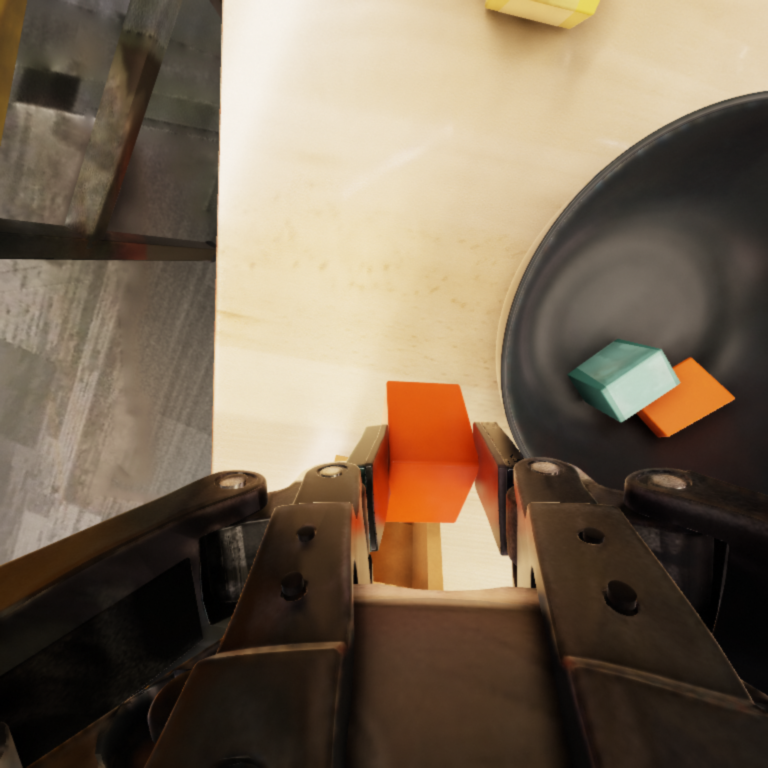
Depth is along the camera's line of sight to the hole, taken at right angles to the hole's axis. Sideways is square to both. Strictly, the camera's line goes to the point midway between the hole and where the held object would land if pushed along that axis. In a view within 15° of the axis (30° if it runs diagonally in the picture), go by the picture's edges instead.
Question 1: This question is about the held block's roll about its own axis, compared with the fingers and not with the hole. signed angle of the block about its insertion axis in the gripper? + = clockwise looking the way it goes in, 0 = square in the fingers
-5°
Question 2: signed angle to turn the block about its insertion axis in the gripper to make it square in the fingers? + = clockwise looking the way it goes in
+5°
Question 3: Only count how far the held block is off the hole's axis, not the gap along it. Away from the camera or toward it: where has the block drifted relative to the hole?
Away from it
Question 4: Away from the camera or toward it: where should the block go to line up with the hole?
Toward it
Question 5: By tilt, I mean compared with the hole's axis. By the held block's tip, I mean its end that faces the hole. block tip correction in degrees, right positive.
-7
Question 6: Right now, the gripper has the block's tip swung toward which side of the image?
Right
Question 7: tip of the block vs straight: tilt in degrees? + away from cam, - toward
+6°
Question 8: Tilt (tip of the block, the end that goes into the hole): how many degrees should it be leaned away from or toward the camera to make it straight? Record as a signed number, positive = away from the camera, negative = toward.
-6°
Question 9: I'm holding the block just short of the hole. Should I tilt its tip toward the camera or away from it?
Toward the camera.
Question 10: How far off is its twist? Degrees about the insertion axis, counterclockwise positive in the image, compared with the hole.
+6
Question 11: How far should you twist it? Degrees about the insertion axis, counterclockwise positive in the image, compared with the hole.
-6
